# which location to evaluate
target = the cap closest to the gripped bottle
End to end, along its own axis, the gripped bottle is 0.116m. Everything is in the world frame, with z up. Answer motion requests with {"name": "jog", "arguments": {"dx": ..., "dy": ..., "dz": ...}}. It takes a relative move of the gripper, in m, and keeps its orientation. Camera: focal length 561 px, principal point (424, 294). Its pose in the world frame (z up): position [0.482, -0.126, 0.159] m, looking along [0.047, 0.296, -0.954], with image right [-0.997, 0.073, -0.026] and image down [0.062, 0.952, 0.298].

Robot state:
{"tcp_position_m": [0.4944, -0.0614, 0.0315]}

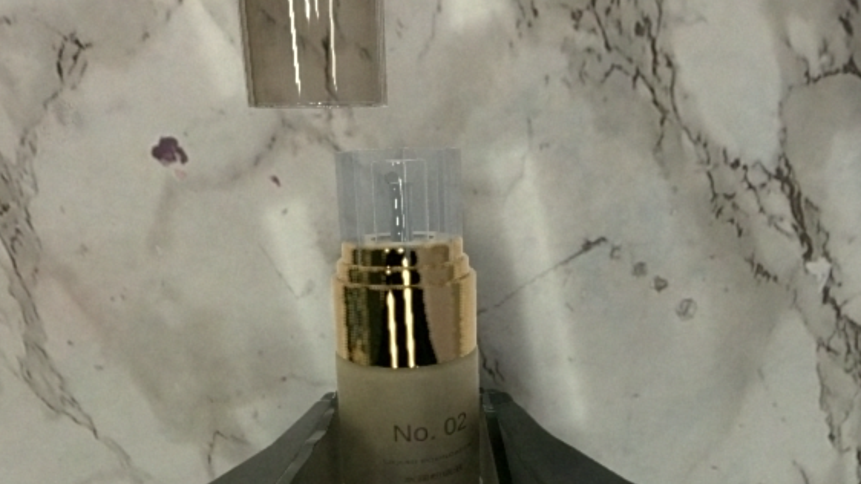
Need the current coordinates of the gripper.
[0.4944, -0.0614, 0.0315]
